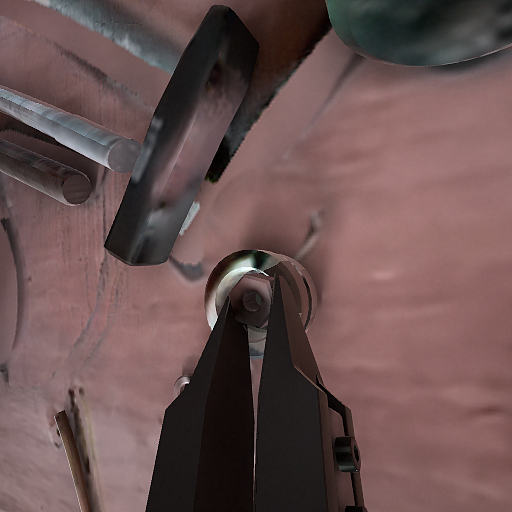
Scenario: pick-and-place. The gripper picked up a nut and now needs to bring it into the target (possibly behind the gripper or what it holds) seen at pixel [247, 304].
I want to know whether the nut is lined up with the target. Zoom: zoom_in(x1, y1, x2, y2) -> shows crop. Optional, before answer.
zoom_in(160, 160, 390, 390)
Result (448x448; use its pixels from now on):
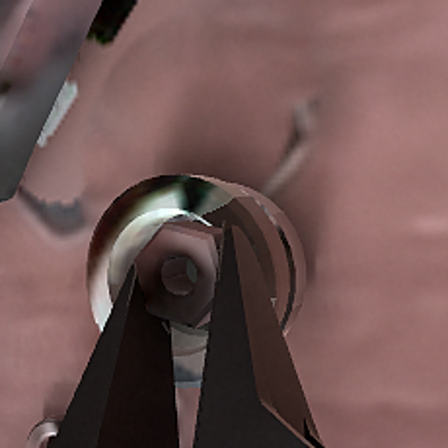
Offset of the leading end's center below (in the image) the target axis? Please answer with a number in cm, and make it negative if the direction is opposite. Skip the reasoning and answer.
-0.05
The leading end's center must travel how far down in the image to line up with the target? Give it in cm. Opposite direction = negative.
0.05
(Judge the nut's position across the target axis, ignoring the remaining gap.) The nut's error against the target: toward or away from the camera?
Toward
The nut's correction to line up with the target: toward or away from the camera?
Away
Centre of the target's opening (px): [169, 281]
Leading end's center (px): [204, 267]
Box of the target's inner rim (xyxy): [109, 210, 236, 353]
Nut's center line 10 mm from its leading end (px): [176, 275]
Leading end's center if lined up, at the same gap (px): [154, 286]
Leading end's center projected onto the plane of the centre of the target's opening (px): [218, 263]
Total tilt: 1 degree
